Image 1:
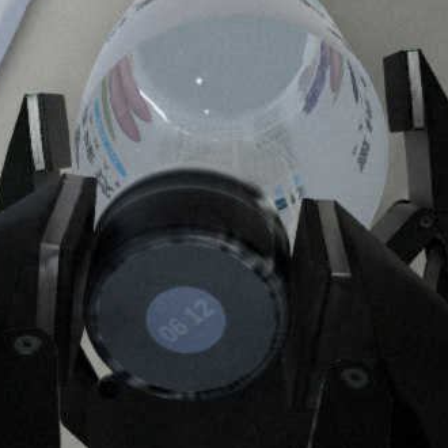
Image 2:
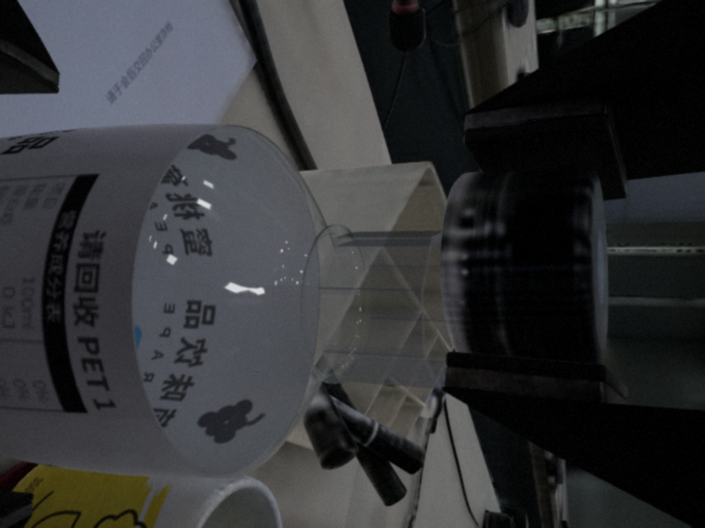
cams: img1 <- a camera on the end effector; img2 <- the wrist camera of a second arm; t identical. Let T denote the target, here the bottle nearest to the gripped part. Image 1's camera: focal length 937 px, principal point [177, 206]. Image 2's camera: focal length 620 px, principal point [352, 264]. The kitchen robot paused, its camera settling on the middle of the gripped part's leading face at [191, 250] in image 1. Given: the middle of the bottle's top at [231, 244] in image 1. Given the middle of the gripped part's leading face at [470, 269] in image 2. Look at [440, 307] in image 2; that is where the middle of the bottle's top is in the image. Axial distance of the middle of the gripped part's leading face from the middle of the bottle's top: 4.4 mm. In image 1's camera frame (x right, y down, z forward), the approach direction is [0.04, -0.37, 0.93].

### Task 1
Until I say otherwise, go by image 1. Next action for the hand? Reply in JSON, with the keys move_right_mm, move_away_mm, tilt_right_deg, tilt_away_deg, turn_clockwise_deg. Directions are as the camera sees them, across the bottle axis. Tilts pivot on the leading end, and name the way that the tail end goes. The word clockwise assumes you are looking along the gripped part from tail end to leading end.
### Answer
{"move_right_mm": 6.5, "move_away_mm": 0.7, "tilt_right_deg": 1, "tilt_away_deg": -6, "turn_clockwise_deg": 0}
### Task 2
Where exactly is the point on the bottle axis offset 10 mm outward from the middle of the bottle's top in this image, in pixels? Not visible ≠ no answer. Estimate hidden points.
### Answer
[232, 270]
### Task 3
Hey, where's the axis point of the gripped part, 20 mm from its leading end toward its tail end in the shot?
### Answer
[186, 320]
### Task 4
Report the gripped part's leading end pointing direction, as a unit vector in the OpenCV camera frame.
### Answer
[0.05, -0.46, 0.89]
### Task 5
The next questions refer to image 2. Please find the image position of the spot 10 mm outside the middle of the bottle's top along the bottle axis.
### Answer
[502, 309]
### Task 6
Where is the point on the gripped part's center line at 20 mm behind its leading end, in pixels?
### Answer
[599, 267]
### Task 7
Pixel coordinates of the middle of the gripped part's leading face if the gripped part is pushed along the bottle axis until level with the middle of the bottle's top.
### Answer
[443, 269]
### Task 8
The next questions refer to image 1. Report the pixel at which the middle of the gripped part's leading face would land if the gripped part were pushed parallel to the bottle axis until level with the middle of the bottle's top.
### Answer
[192, 239]
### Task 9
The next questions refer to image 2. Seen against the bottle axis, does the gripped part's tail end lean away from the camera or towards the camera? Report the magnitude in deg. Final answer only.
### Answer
Towards, 6 degrees
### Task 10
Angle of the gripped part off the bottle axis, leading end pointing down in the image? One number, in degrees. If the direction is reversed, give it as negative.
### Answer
+1
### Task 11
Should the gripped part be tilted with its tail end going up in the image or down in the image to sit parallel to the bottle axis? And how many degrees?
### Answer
Down, 1 degree
